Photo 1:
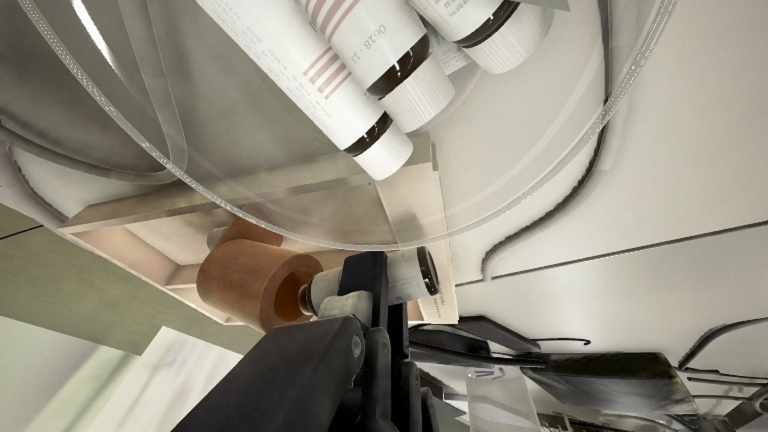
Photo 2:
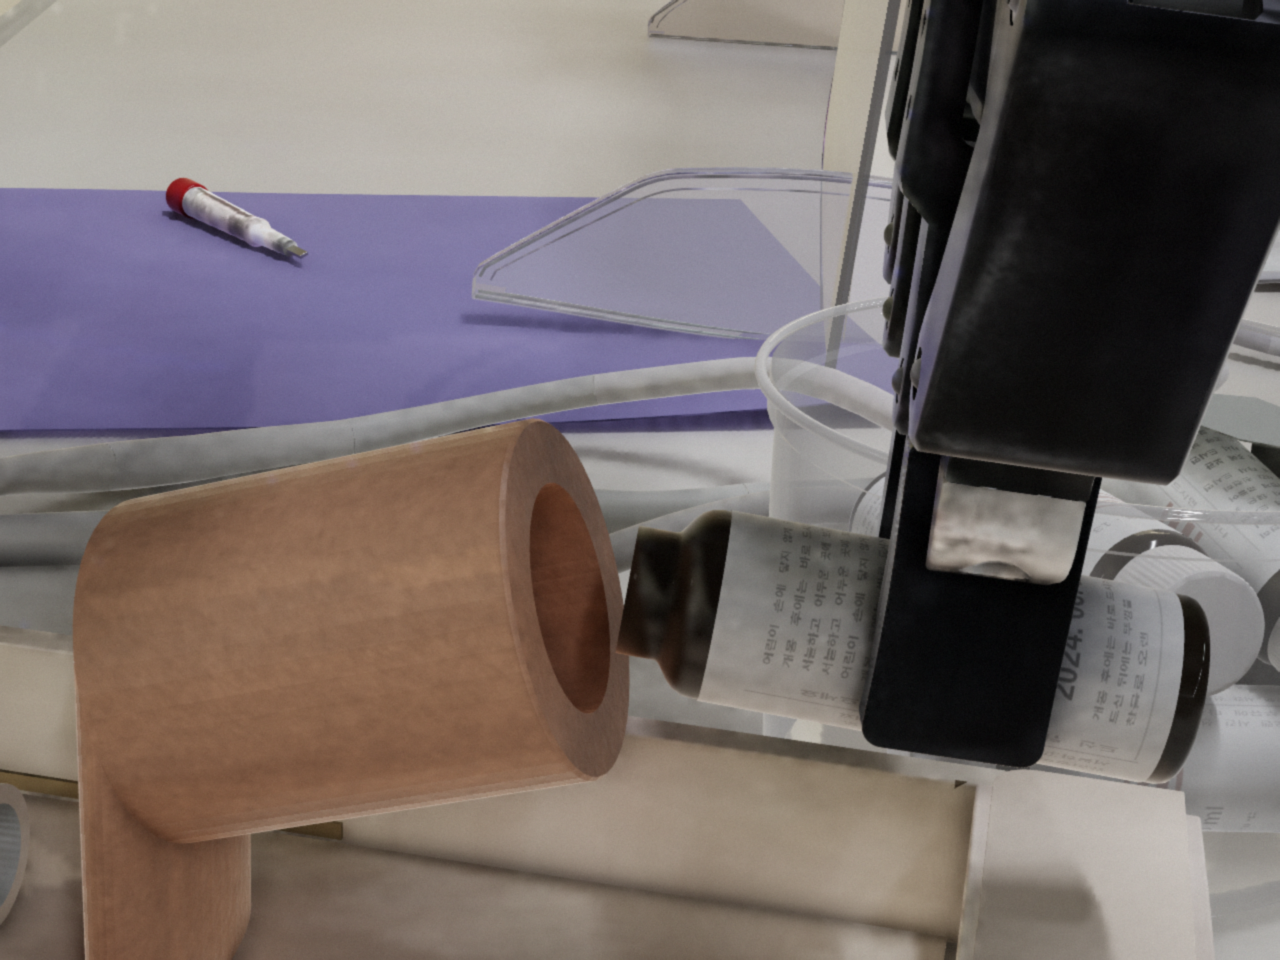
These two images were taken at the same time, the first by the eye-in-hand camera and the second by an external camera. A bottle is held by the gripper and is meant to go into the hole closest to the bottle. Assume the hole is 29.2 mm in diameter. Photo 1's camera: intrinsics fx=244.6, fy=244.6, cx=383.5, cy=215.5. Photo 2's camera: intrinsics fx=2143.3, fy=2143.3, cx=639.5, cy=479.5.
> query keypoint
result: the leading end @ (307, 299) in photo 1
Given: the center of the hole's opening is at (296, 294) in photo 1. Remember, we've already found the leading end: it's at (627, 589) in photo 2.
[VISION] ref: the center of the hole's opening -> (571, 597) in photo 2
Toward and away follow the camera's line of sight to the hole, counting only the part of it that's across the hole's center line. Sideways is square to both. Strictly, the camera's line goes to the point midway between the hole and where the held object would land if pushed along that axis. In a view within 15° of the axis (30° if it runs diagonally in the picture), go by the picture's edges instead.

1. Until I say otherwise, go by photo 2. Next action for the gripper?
Tilt the bottle's back end 20 degrees up in the image and 16 degrees towards the camera, pivoting on its leading end. Then guide it straight in.
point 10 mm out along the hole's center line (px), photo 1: (310, 299)
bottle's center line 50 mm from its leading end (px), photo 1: (393, 278)
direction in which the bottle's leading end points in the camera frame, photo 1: [-0.92, 0.30, 0.26]
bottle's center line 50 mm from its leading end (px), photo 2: (1025, 662)
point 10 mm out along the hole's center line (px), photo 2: (647, 584)
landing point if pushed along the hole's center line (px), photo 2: (569, 599)
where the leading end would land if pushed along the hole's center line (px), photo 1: (297, 295)
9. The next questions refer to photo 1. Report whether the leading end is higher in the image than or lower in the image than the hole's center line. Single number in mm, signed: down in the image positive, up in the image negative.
0.5
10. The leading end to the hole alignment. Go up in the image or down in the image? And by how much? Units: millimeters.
up, 0.5 mm
